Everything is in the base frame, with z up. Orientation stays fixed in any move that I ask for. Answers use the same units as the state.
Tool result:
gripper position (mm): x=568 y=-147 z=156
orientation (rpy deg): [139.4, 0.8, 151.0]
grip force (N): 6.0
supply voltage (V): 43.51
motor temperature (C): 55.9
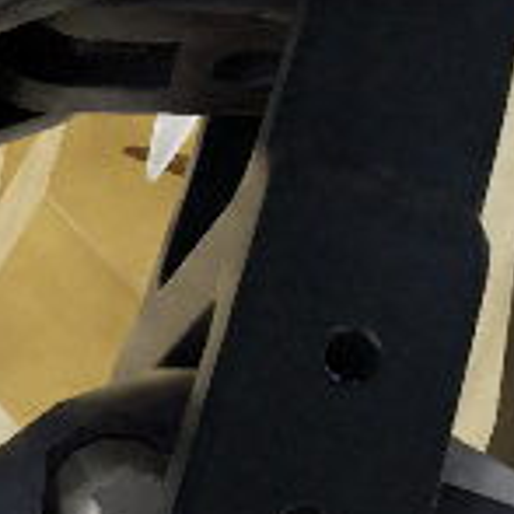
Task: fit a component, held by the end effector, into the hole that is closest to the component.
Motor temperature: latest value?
55.9 C
